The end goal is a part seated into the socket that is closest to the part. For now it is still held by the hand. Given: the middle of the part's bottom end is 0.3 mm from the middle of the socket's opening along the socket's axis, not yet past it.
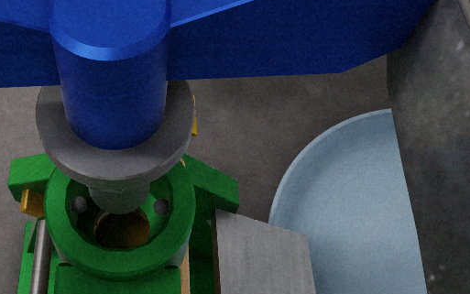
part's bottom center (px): (119, 188)
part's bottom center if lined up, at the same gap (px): (119, 197)
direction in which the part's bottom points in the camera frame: [0.02, 0.54, 0.84]
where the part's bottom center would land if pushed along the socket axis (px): (119, 188)
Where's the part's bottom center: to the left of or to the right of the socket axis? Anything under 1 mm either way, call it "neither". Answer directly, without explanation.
neither
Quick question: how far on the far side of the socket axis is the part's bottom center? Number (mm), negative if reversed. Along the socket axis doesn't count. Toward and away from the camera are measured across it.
+2.0
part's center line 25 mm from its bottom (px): (116, 124)
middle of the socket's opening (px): (119, 198)
